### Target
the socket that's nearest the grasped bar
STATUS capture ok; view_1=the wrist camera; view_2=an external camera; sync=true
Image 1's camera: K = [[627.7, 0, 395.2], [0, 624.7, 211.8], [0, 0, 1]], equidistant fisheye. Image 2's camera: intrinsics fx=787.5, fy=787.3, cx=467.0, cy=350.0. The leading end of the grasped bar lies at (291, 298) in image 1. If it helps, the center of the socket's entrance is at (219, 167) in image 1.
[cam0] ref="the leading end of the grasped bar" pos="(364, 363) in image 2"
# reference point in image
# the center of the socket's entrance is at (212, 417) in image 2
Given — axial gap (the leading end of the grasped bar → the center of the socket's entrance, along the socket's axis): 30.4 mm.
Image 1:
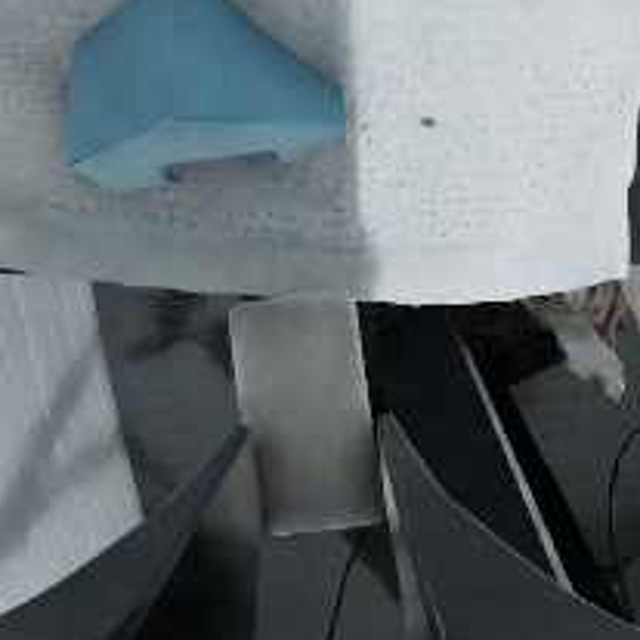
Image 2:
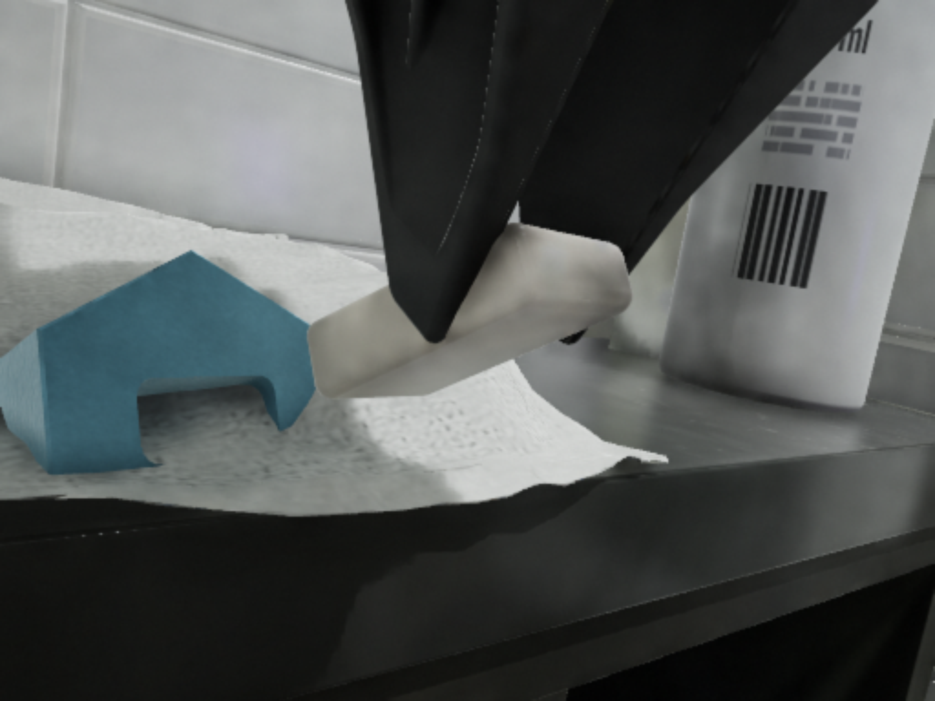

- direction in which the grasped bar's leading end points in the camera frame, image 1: [-0.15, -0.96, 0.22]
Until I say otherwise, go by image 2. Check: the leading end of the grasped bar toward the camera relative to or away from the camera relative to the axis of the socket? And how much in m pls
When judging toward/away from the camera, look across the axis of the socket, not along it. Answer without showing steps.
0.014 m away
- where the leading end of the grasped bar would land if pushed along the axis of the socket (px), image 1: (277, 156)
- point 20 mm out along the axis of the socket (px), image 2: (268, 395)
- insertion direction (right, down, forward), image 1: [-0.13, -0.98, 0.18]
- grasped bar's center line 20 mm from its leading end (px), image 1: (304, 394)
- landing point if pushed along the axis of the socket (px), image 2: (273, 398)
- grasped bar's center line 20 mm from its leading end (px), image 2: (442, 327)
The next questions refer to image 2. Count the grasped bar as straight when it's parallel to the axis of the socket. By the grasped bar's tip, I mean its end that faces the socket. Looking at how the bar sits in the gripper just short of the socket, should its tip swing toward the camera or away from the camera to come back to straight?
Its tip should swing 1.6° away from the camera.
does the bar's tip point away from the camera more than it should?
no
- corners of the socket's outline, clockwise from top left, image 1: (148, 167), (276, 149), (286, 168), (170, 183)
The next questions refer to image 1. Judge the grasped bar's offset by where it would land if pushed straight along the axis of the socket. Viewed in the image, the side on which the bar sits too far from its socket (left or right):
Right
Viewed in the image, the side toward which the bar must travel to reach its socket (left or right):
Left
